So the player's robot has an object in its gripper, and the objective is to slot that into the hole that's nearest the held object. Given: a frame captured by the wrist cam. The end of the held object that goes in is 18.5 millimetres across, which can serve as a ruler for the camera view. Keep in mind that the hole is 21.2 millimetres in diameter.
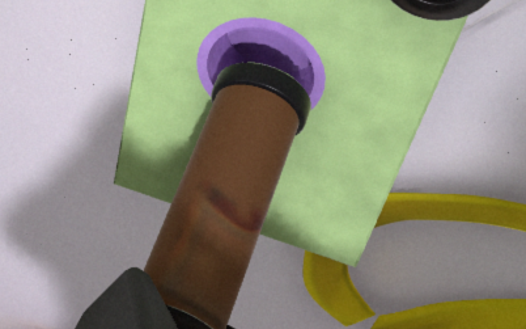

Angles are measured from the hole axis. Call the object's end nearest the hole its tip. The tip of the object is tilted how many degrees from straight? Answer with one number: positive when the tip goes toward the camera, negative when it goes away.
+17°

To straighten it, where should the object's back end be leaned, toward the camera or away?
It should be leaned toward the camera.
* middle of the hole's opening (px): (259, 72)
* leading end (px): (264, 92)
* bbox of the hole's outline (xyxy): [207, 27, 314, 115]
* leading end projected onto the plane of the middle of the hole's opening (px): (270, 75)
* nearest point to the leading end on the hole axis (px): (253, 88)
